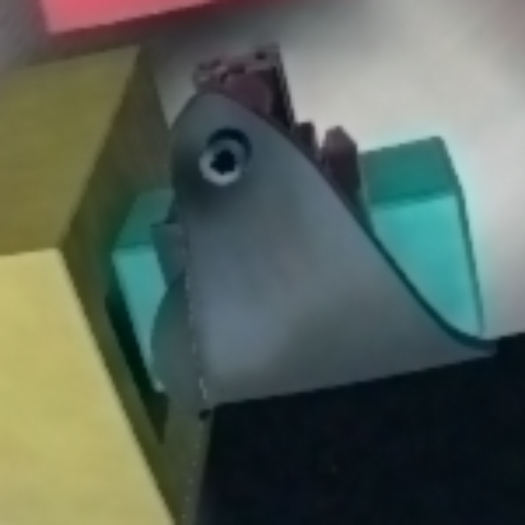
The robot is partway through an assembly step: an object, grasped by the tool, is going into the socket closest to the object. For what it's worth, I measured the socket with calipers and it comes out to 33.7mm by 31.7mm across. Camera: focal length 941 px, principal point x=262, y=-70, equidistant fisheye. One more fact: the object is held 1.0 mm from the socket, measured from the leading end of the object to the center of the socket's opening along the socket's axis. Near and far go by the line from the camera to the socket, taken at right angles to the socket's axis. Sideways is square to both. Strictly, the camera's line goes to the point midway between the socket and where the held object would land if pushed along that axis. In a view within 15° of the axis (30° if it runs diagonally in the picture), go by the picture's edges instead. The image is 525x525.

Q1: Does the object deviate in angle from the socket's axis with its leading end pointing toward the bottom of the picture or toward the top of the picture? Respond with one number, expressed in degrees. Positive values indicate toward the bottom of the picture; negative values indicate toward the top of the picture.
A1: -1

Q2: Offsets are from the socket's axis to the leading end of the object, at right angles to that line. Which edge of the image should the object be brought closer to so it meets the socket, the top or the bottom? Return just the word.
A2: bottom

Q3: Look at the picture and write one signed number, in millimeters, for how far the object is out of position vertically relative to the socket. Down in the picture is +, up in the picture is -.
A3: -7.3 mm

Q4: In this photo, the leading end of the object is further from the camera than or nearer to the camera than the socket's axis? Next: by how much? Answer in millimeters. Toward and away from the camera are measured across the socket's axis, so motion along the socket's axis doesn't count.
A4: Unclear from this view: somewhere between 5.0 mm nearer and 6.0 mm further. I'd look again from closer, or from another side.

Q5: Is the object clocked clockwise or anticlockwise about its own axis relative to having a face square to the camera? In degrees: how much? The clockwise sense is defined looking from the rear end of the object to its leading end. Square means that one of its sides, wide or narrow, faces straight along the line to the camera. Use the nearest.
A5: Anticlockwise, 26°

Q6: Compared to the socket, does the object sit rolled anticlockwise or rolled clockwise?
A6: Clockwise

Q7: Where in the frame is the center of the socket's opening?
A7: x=145, y=328

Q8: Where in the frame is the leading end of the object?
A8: x=143, y=289

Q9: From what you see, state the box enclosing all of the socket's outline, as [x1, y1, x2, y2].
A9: [103, 211, 178, 449]

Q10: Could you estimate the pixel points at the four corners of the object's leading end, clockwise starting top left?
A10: x=136, y=191, x=174, y=320, x=152, y=394, x=107, y=250

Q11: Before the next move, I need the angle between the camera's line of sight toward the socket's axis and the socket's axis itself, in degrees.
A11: 74°

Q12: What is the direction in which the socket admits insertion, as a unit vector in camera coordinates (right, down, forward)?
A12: [-0.97, 0.23, 0.07]

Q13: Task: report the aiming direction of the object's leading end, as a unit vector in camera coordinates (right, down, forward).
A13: [-0.97, 0.21, 0.08]

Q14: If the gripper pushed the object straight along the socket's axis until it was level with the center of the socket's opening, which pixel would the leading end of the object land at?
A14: x=138, y=290
